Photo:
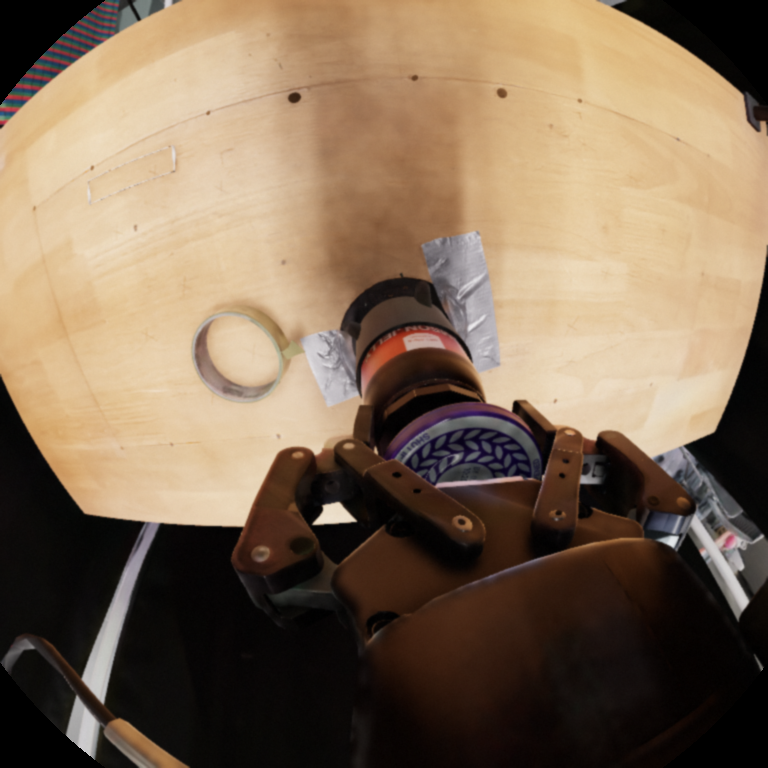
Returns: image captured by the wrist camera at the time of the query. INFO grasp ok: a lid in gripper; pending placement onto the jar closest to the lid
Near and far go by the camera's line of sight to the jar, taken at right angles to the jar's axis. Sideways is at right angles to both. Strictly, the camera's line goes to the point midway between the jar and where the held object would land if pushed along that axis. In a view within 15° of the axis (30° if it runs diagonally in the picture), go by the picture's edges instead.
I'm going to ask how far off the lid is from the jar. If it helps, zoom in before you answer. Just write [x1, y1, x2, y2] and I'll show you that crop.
[330, 300, 610, 580]
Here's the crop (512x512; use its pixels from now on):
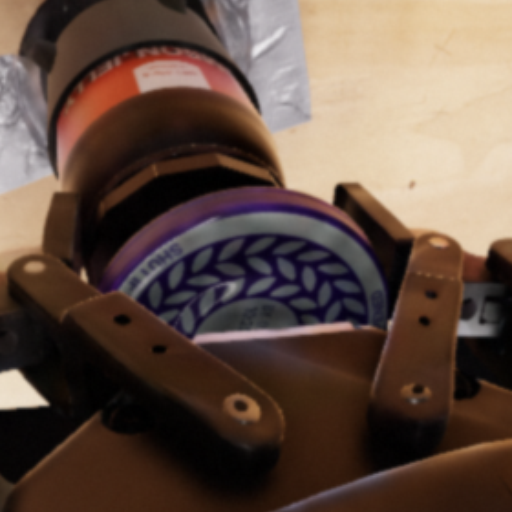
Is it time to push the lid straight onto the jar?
No. Tilt the lid's rear end 11° away from the camera, pivoting on its leading end. Shift the lid 5.3 mm left and 6.3 mm away from the camera. Then push it straight on.
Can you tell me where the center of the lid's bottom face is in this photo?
(240, 326)
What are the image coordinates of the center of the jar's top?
(196, 263)
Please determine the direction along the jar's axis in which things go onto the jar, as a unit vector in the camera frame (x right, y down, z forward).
[-0.07, -0.49, 0.87]
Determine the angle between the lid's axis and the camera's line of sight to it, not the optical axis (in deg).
38°
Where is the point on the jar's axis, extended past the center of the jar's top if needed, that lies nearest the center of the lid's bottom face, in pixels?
(223, 350)
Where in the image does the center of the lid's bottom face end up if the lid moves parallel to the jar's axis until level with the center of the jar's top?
(209, 239)
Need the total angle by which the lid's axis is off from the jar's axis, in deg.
11°
